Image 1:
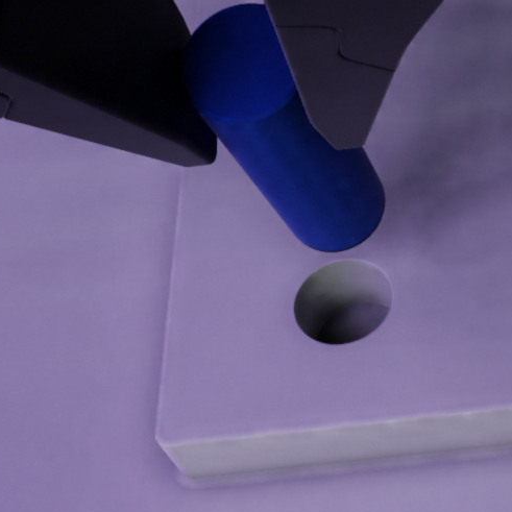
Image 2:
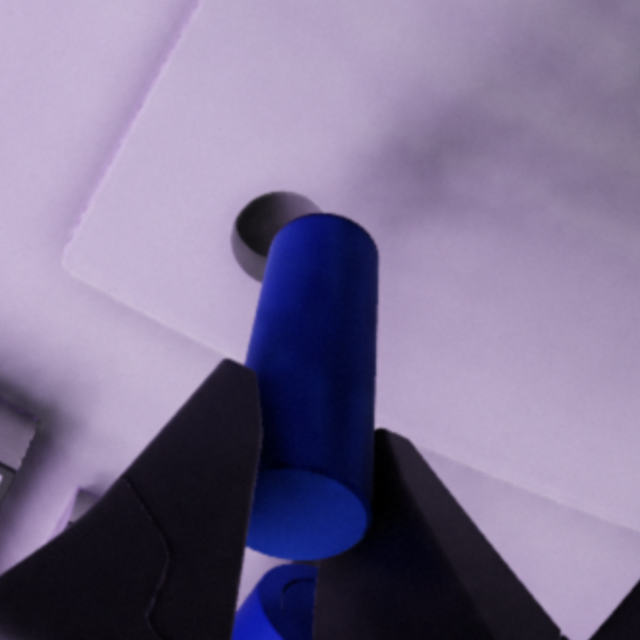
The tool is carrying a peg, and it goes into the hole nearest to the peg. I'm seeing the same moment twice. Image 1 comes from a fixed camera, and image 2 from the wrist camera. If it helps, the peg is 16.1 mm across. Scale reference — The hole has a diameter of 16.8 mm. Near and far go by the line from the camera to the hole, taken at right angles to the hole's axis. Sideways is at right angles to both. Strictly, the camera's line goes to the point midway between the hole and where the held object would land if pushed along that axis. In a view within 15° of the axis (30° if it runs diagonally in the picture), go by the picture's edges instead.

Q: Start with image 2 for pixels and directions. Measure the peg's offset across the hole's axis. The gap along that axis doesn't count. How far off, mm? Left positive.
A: -6 mm
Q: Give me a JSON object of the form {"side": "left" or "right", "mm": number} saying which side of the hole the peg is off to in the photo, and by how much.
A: {"side": "right", "mm": 6}
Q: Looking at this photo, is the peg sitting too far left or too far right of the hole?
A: It's sitting too far right.
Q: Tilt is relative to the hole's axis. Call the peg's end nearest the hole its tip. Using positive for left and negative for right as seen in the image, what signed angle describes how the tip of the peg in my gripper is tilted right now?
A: -9.7°
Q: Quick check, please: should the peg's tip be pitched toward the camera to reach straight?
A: No
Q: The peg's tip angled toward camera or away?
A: toward
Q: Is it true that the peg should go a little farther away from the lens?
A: Yes
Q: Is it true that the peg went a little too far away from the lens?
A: No
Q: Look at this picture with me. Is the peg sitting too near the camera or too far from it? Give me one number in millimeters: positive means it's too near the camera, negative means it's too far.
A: +2 mm
